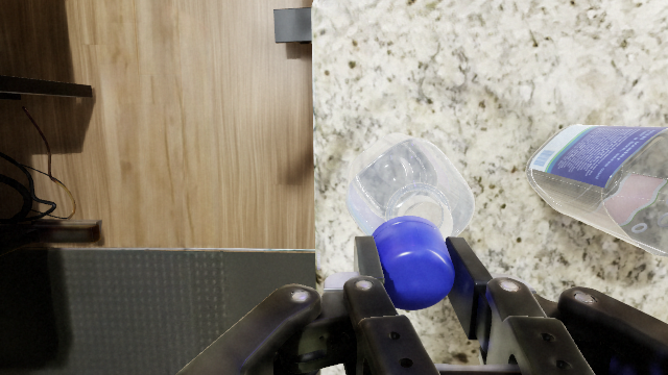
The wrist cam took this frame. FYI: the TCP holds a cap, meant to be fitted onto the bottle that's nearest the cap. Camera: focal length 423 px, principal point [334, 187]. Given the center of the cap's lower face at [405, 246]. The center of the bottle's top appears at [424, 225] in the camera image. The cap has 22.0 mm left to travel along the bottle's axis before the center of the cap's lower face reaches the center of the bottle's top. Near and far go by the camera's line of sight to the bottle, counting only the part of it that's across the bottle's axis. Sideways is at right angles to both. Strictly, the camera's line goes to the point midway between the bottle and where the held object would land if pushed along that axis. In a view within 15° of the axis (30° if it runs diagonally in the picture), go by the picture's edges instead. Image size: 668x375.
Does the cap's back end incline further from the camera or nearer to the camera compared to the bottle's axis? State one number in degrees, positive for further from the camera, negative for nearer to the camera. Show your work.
If it were straight, the cap would be seen about 18° from end-on
It's seen about 38° from end-on
Its back end leans 38 - 18 = 20° further from the camera, so its leading end points nearer to the camera
So: 20
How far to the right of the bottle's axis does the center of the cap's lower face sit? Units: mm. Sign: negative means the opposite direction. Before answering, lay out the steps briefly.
Leading end at [405, 246], bottle at [424, 225]
Gap along the axis ≈ 22.0 mm
Pushed straight on, it lands at [399, 232]
Its miss has a component of 25.8 px to the left
Scale that way ≈ 2.22 px/mm
Offset = 25.8 / 2.22 = 11.6 mm
So: -11.6
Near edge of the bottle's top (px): [412, 200]
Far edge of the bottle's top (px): [437, 248]
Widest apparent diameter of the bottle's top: 57 px
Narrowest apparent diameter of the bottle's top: 54 px
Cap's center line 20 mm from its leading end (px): [413, 280]
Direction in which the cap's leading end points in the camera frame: [-0.01, -0.48, 0.87]
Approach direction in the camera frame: [0.05, -0.16, 0.99]
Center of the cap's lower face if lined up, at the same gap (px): [433, 238]
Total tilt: 20°
